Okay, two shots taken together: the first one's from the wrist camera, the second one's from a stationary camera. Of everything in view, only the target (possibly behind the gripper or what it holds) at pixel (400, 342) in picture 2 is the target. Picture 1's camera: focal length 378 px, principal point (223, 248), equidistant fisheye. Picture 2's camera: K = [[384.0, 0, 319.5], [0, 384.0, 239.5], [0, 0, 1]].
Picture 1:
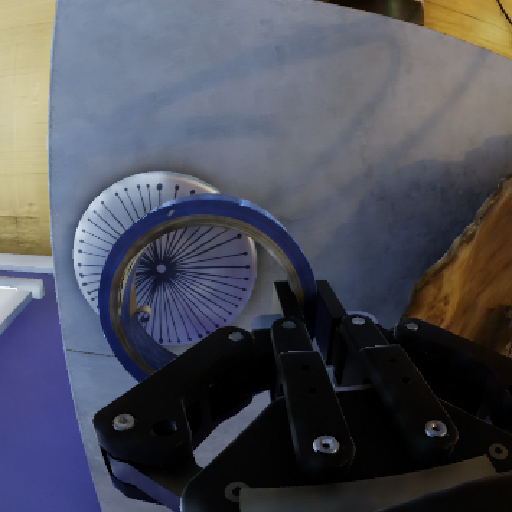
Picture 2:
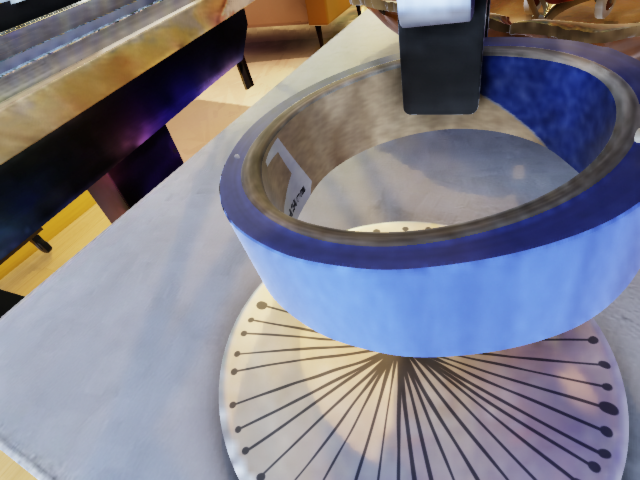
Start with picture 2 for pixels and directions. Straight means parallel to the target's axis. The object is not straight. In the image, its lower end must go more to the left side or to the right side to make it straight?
left
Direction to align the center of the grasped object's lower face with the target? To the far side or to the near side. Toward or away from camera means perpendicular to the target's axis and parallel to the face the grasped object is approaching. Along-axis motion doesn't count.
Near side
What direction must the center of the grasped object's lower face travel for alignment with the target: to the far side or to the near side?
Near side
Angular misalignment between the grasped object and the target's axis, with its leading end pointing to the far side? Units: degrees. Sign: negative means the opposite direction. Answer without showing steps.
-0.6
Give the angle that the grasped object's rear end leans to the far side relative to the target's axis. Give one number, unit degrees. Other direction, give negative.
+0.6
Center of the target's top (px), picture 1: (161, 268)
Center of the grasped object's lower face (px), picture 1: (209, 293)
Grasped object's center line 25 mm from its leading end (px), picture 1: (206, 315)
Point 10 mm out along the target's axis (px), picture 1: (159, 275)
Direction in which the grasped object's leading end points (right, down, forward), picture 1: [0.00, -0.24, 0.97]
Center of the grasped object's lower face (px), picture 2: (423, 200)
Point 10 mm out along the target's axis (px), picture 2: (399, 321)
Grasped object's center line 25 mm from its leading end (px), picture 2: (412, 114)
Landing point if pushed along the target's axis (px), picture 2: (422, 271)
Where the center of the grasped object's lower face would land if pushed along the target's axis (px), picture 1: (210, 269)
